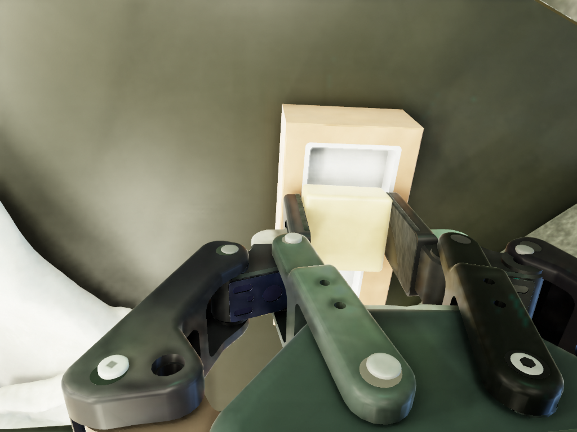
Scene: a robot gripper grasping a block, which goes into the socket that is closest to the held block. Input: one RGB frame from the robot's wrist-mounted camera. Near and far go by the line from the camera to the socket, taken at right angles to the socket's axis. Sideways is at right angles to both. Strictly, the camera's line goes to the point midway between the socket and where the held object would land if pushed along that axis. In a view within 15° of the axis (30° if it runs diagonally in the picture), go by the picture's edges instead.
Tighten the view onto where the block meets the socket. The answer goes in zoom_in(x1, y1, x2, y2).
zoom_in(240, 130, 450, 340)
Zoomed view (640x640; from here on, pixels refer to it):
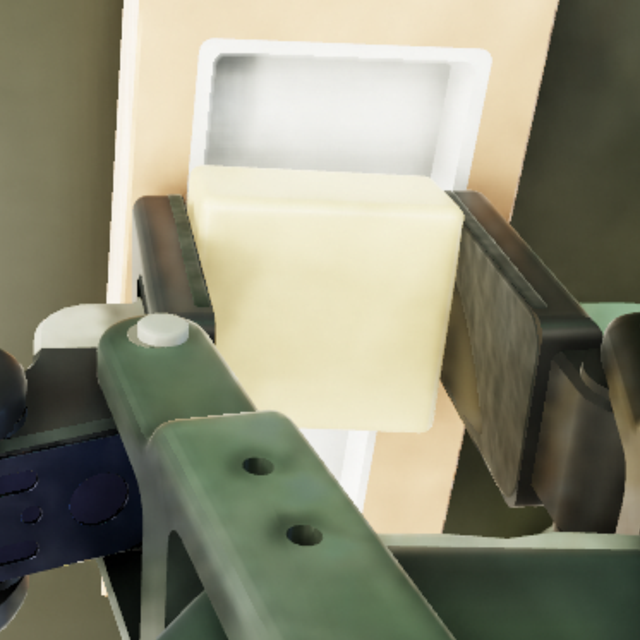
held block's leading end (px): [300, 276]
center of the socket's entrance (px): [330, 171]
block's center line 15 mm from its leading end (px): [320, 319]
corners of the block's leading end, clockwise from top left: [189, 161], [433, 173], [403, 383], [172, 375]
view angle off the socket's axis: 27°
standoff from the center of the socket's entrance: 2.7 mm
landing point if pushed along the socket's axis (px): [297, 267]
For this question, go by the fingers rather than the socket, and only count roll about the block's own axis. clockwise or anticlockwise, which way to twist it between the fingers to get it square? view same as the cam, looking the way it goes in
anticlockwise
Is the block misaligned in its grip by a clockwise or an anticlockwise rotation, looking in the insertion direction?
Clockwise
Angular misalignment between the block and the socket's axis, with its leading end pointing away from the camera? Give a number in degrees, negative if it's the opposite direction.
9
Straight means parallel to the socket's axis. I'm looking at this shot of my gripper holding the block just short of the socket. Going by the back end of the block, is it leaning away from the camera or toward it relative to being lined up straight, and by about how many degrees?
Toward the camera, 9°
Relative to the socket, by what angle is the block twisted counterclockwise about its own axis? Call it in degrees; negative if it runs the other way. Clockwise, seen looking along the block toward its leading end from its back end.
-1
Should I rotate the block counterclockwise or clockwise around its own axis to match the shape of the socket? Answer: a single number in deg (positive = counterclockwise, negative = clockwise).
1
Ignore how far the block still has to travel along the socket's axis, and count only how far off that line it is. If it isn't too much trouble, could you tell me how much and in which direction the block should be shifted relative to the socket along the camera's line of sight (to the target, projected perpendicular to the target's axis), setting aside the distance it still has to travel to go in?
11.6 mm toward the camera
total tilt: 9°
